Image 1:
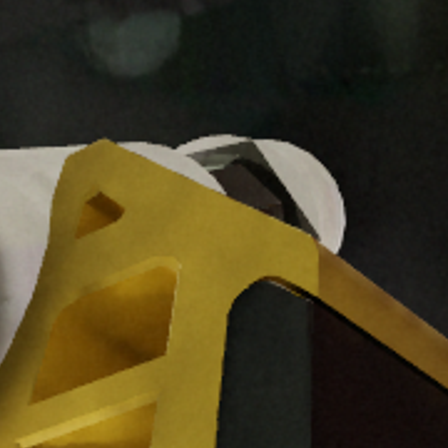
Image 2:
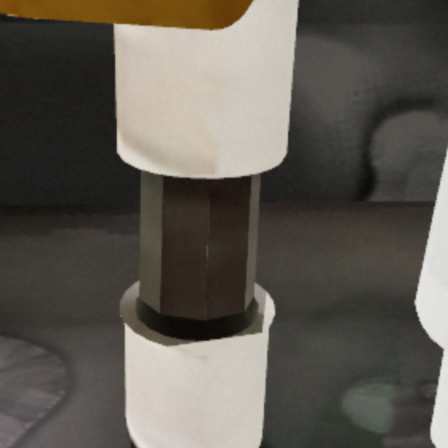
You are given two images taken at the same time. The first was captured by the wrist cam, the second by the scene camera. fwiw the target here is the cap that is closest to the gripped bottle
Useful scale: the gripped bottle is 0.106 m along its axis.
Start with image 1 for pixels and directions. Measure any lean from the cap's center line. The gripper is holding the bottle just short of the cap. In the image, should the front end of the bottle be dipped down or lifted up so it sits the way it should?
down

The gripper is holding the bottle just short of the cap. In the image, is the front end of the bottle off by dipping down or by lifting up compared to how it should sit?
up

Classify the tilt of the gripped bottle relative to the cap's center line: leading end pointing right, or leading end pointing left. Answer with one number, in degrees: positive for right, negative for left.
8.2
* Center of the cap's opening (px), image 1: (224, 230)
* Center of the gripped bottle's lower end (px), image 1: (220, 231)
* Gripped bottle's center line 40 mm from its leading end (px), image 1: (65, 279)
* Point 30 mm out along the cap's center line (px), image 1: (155, 248)
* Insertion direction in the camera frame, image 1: [0.37, 0.03, 0.93]
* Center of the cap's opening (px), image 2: (196, 307)
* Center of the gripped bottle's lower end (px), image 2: (197, 296)
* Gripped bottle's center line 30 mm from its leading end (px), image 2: (201, 100)
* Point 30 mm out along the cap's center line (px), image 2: (203, 124)
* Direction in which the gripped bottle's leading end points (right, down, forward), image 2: [-0.03, 0.91, 0.42]
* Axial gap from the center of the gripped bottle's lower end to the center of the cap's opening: 1.9 mm
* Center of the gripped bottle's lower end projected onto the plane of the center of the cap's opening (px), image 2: (196, 307)
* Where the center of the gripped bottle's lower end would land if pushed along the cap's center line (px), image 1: (224, 230)
